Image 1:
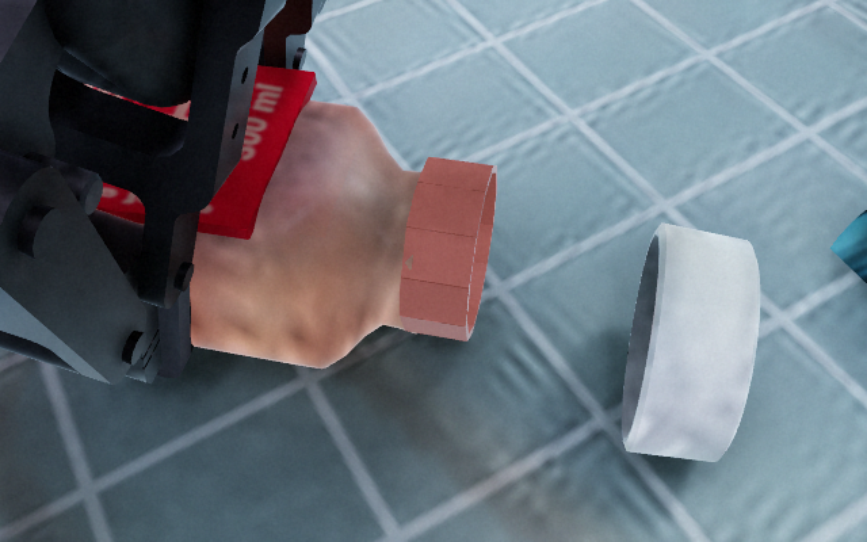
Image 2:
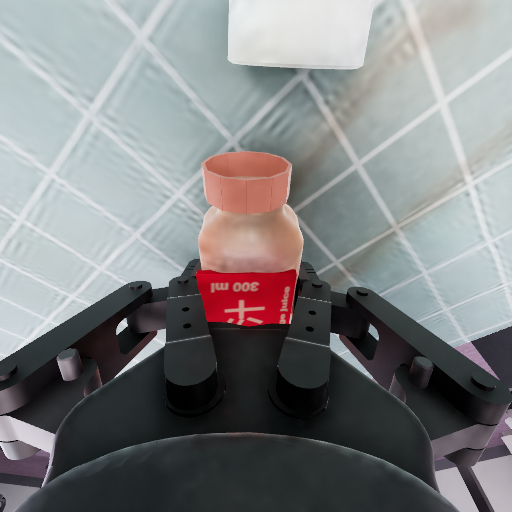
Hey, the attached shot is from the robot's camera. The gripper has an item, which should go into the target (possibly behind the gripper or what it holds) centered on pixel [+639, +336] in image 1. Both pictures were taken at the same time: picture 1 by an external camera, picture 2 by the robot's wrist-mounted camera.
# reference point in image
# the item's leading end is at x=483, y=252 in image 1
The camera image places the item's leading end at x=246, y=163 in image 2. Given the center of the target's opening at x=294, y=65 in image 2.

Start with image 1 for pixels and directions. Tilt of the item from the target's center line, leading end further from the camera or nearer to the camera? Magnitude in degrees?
0.6° further

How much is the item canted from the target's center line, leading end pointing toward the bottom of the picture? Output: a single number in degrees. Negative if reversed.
+0.2

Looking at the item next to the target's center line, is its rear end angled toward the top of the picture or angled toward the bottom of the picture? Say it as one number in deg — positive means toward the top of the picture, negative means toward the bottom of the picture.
+0.2

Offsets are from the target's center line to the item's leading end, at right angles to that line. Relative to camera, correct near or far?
Near
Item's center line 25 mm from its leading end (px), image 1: x=364, y=234
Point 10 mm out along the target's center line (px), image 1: x=585, y=327
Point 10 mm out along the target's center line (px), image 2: x=290, y=101
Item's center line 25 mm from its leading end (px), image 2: x=246, y=218
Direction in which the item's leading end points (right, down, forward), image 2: [0.02, -0.79, -0.61]
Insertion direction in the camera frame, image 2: [0.03, -0.79, -0.62]
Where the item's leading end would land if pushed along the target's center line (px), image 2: x=247, y=63
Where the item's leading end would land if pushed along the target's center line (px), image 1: x=643, y=276
